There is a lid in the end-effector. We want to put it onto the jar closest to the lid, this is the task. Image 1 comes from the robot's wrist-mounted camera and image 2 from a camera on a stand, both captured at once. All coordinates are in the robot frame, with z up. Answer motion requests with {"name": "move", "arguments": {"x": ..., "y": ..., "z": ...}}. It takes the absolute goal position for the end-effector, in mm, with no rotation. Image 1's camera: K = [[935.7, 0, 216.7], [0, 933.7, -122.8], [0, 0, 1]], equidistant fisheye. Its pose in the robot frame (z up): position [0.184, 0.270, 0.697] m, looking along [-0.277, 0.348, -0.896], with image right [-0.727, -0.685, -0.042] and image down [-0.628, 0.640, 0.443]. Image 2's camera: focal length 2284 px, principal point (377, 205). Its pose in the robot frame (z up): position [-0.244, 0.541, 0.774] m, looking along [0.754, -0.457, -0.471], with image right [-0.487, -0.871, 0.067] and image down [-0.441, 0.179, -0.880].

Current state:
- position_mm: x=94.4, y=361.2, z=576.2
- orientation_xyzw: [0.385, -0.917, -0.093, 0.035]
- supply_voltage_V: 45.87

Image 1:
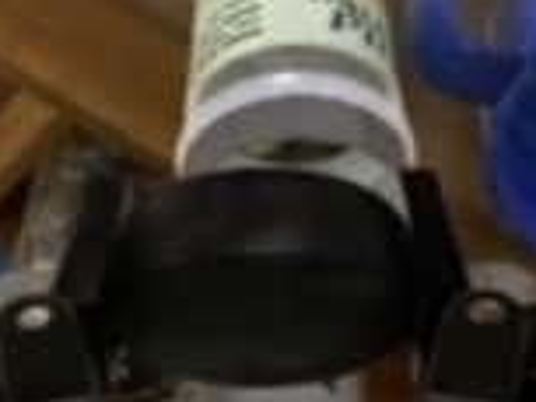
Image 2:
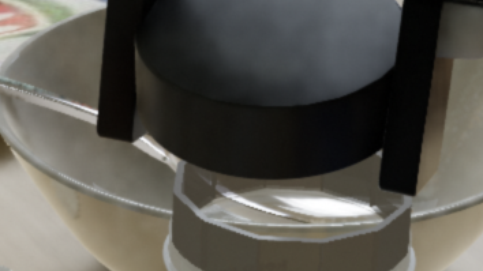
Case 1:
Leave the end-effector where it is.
{"name": "move", "arguments": {"x": 94.4, "y": 361.2, "z": 576.2}}
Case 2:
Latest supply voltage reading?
45.87 V
